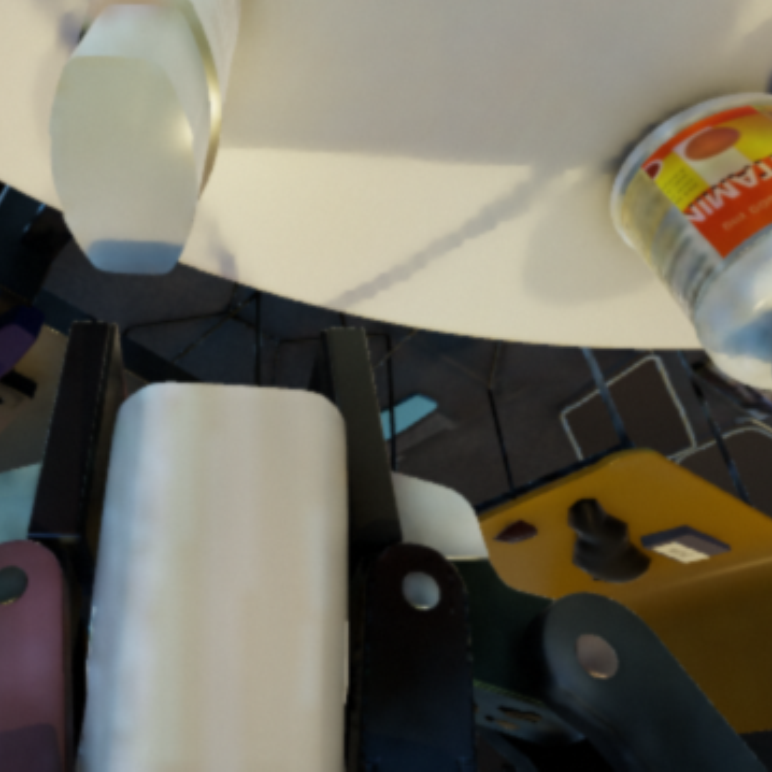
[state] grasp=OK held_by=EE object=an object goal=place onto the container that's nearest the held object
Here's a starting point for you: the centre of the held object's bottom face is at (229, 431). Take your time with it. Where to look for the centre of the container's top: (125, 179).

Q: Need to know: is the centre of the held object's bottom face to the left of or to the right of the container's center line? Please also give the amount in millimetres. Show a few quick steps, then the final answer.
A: Leading end at (229, 431), container at (125, 179)
Gap along the axis ≈ 42.1 mm
Pushed straight on, it lands at (241, 248)
Its miss has a component of 126.7 px to the right
Scale that way ≈ 5.76 px/mm
Offset = 126.7 / 5.76 = 22.0 mm
=> Right, 22.0 mm
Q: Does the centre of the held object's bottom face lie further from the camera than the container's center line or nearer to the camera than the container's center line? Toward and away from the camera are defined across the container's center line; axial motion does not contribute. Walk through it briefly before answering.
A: Leading end at (229, 431), container at (125, 179)
Gap along the axis ≈ 42.1 mm
Pushed straight on, it lands at (241, 248)
Its miss has a component of 43.8 px further from the camera
Scale that way ≈ 4.92 px/mm
Offset = 43.8 / 4.92 = 8.9 mm
=> Further
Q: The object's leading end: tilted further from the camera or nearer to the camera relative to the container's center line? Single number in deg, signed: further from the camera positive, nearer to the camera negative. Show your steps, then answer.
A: If it were straight, the object would be seen about 51° from end-on
It's seen about 79° from end-on
Its back end leans 79 - 51 = 28° further from the camera, so its leading end points nearer to the camera
=> -28
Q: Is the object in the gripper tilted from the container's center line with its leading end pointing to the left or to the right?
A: Left
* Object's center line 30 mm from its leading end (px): (214, 687)
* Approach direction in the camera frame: [0.05, -0.68, 0.73]
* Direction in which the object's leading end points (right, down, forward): [0.06, -0.94, 0.34]
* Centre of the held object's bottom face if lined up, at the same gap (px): (63, 353)
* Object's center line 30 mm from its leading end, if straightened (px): (213, 675)
